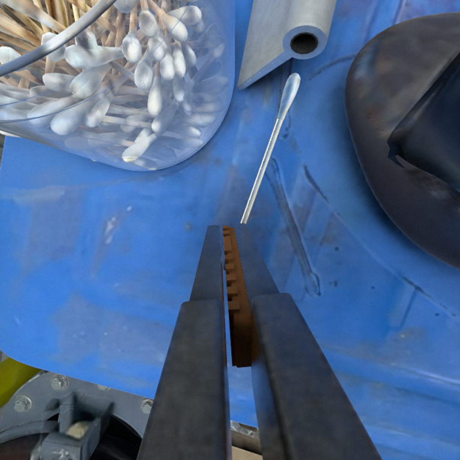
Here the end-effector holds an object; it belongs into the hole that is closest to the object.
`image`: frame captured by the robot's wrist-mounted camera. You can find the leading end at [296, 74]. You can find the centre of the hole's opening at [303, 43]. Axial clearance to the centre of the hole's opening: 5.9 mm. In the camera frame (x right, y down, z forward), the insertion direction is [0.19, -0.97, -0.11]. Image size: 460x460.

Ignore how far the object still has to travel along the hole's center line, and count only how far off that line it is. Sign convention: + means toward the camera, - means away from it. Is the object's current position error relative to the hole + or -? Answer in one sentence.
The error is -.
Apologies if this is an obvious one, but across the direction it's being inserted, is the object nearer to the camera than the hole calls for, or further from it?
further
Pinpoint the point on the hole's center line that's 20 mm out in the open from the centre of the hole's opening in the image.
[289, 112]
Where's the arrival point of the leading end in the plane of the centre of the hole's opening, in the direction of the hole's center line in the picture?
[300, 55]
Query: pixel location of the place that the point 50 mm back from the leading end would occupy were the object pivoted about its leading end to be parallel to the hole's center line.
[263, 222]
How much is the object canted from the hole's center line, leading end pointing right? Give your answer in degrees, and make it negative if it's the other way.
+8
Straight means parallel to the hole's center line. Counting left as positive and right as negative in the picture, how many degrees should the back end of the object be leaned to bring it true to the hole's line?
-8°
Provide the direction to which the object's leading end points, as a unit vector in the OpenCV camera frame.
[0.32, -0.94, -0.13]
